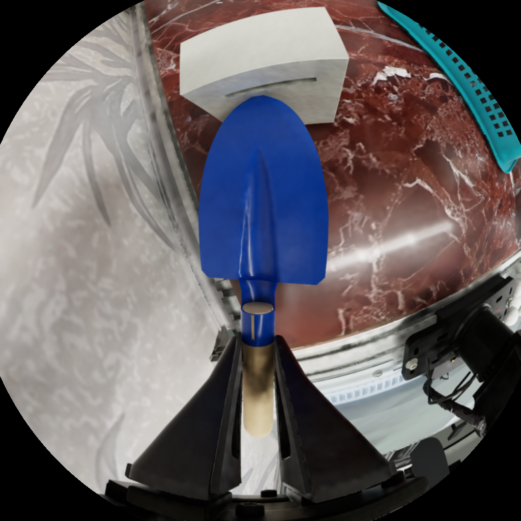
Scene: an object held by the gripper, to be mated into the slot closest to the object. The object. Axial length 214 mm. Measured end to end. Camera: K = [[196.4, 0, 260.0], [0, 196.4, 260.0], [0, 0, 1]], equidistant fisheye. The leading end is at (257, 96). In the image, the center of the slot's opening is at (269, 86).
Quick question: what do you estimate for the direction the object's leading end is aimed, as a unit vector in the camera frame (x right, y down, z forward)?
[0.00, -0.98, -0.18]

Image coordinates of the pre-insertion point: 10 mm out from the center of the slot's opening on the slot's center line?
(272, 102)

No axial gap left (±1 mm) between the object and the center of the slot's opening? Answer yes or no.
Yes

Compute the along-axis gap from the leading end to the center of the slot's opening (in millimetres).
0.5

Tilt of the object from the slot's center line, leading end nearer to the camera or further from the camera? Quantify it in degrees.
7 deg further

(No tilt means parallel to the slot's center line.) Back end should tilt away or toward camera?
away

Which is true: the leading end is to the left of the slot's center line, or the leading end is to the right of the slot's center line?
Left

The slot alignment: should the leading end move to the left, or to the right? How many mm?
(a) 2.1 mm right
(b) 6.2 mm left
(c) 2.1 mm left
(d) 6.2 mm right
d

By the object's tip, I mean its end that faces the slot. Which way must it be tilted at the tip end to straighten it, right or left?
left

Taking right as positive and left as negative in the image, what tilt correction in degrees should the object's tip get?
-6°

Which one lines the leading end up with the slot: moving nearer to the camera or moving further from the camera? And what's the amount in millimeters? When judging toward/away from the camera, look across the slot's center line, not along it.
7.7 mm nearer

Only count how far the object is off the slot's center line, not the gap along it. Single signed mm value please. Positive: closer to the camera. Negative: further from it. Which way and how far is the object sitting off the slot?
-7.7
